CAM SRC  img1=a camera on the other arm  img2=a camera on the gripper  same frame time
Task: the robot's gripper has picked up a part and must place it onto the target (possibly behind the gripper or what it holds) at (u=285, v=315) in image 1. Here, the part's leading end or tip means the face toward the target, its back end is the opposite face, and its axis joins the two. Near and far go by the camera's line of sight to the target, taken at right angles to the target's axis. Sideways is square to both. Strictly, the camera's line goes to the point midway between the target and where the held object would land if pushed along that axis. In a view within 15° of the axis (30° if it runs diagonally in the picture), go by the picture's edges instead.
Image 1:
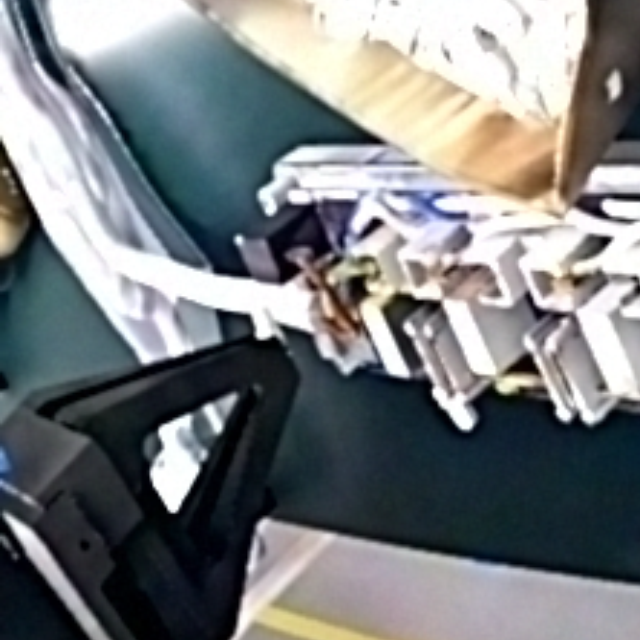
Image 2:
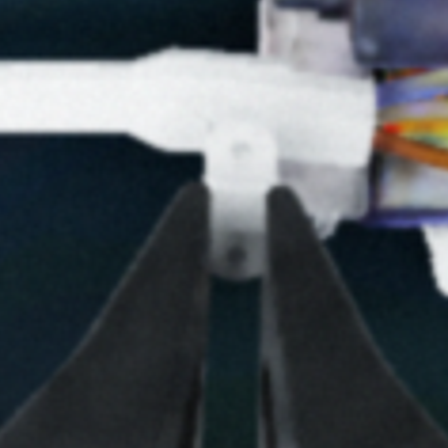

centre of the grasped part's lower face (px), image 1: (276, 335)
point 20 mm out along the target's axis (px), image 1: (236, 355)
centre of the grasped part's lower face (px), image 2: (239, 185)
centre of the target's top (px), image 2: (256, 135)
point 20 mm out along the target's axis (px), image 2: (255, 264)
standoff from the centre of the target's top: 5 mm
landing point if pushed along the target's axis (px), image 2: (240, 159)
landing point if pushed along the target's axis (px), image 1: (287, 326)

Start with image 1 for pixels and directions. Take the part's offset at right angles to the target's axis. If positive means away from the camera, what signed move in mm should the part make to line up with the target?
-3 mm

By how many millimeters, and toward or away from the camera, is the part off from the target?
3 mm away from the camera.

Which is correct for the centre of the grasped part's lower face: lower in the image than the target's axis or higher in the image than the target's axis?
lower

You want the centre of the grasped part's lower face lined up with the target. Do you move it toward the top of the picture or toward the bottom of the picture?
up

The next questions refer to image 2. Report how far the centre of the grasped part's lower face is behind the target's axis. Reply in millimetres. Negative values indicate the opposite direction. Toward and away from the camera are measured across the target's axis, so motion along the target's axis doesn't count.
3

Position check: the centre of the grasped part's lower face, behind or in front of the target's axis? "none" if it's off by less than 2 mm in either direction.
behind
